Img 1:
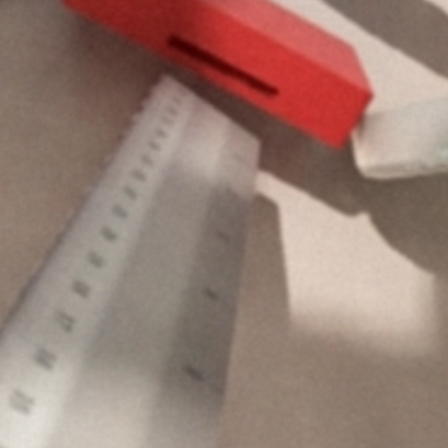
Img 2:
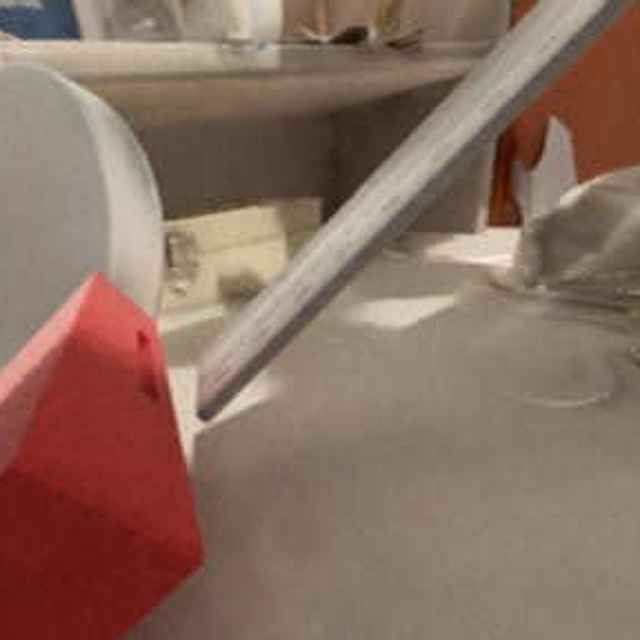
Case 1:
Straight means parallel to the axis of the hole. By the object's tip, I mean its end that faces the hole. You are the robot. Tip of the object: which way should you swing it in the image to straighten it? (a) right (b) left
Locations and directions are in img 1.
b

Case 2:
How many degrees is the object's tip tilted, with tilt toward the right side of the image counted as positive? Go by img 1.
3°

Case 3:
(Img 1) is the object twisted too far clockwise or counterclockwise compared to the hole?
clockwise

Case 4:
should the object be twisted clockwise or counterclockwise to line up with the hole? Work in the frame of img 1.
counterclockwise

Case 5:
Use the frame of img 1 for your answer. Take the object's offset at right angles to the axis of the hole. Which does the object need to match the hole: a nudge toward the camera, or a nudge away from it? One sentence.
It needs a nudge toward the camera.

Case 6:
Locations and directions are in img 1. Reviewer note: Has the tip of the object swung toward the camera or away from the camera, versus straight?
The tip has swung 4° away from the camera.

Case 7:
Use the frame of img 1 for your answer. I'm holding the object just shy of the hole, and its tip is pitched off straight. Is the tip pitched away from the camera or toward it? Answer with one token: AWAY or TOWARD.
AWAY

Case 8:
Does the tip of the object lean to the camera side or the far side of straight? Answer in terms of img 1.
It leans to the far side, by 4°.

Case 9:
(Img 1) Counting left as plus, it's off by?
2.4 mm
